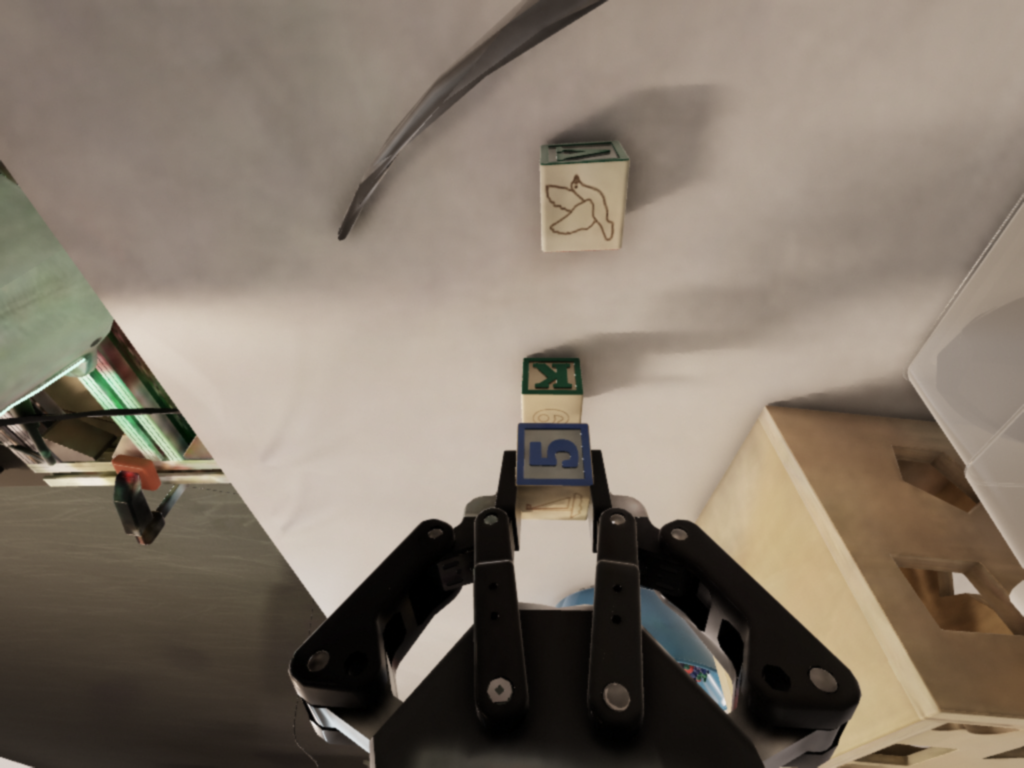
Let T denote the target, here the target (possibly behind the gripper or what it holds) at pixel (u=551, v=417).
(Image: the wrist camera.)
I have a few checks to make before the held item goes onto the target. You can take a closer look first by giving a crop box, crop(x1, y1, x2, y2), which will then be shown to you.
crop(440, 260, 690, 510)
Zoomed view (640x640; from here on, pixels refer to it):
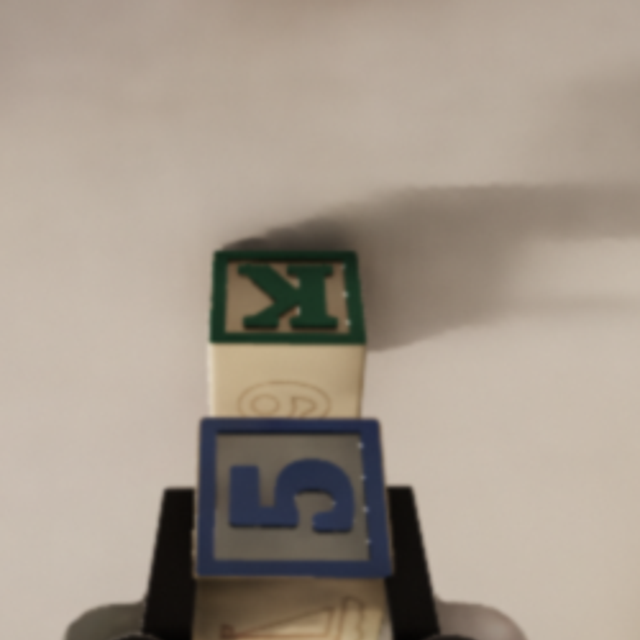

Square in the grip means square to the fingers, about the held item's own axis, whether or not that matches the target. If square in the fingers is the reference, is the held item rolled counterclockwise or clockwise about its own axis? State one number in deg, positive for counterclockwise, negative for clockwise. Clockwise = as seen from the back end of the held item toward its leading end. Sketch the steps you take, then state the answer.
Across its leading end, its midline runs from (201, 466) to (373, 468)
Square in the fingers, that would run from (201, 468) to (373, 466)
So it's rolled about 2° clockwise
Answer: -2

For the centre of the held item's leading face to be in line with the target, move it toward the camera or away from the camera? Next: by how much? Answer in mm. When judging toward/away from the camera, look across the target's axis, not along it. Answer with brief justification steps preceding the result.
Leading end at (286, 467), target at (285, 403)
Gap along the axis ≈ 23.4 mm
Pushed straight on, it lands at (284, 376)
Its miss has a component of 27.3 px toward the camera
Scale that way ≈ 3.83 px/mm
Offset = 27.3 / 3.83 = 7.1 mm
Answer: away, 7.1 mm

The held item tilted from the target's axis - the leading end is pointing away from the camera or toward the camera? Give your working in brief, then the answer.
Leading end at (286, 467)
20 mm back along its center line: (289, 572)
If it were straight, that would be at (289, 559)
The difference has a component of 14.1 px away from the camera
At about 3.94 px/mm, that's 14.1 / 3.94 = 3.6 mm
Its back end leans asin(3.6 / 20) = 10° that way, so its leading end points toward the camera
Answer: toward

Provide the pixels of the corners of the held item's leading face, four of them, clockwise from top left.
(198, 415), (380, 416), (366, 514), (203, 512)

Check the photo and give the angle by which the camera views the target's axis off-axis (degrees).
44°

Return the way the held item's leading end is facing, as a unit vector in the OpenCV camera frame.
[0.04, -0.76, 0.65]
